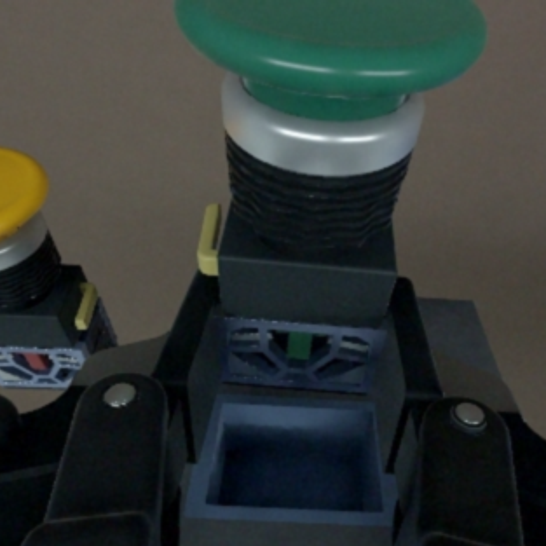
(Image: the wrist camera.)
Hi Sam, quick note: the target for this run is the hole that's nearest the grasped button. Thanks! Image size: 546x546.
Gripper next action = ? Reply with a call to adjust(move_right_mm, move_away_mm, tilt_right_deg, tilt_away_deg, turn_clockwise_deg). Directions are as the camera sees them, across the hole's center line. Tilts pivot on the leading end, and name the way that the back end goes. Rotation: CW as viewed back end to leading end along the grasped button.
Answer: adjust(2.3, -17.7, 0, 7, -2)
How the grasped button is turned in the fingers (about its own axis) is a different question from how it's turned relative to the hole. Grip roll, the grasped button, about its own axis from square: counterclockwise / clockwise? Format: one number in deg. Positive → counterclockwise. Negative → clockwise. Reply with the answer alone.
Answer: 0.1
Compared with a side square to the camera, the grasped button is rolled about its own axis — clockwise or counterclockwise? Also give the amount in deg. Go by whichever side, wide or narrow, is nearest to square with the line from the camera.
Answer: 1.2° counterclockwise
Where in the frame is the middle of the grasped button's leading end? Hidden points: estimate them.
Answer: (297, 354)
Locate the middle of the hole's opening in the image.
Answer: (296, 453)
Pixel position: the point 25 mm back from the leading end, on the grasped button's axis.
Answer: (304, 284)
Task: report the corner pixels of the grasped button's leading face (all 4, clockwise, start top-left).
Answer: (233, 316), (365, 327), (367, 397), (220, 385)
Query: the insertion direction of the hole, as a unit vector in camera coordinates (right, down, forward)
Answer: [-0.07, 0.71, 0.70]
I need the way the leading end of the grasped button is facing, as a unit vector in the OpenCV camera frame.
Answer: [-0.07, 0.63, 0.78]
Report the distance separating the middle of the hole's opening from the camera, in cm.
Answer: 12.2 cm
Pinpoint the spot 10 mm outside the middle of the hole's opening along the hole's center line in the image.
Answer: (299, 430)
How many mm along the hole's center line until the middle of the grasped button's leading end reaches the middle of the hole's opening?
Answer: 17 mm
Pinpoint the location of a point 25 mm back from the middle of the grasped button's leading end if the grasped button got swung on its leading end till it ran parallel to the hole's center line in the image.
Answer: (304, 275)
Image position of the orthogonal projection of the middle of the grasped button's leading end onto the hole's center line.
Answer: (301, 413)
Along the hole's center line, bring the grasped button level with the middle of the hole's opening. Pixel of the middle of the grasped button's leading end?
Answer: (293, 396)
